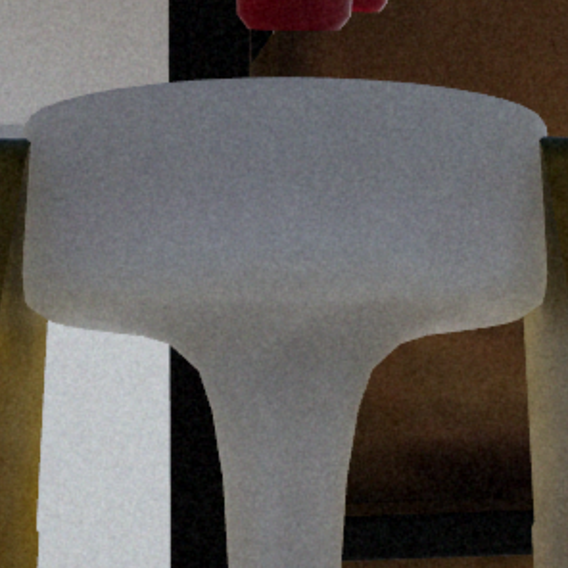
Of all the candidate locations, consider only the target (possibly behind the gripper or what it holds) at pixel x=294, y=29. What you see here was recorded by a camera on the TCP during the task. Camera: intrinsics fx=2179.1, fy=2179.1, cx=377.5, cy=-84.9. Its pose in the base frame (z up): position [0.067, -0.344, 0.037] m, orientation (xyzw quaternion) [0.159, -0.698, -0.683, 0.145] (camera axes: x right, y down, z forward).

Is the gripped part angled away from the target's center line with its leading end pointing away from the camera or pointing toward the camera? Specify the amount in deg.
away, 15 deg
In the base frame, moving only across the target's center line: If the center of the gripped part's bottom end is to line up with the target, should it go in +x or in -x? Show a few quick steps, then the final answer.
Move right ≈ 0.4 mm, along [-0.92, -0.38, 0.00]
Move away from the camera ≈ 2.2 mm, along [-0.38, 0.92, 0.00]
x: 0.4 × -0.92 + 2.2 × -0.38 = -1.2 mm
So: -x
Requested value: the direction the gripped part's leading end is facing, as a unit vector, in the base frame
[-0.09, 0.24, -0.97]
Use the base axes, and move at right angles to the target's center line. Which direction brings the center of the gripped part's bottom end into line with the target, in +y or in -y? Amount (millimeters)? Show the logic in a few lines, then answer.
Move right ≈ 0.4 mm, along [-0.92, -0.38, 0.00]
Move away from the camera ≈ 2.2 mm, along [-0.38, 0.92, 0.00]
y: 0.4 × -0.38 + 2.2 × 0.92 = 1.9 mm
So: +y, 1.9 mm
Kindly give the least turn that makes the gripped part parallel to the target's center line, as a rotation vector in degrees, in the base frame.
[-14, -5, 0]
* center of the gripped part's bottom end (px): (286, 129)
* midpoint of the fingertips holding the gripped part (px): (286, 161)
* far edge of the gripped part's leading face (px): (286, 172)
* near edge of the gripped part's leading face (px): (285, 76)
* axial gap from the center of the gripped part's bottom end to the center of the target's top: 6.2 mm
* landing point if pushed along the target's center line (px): (287, 30)
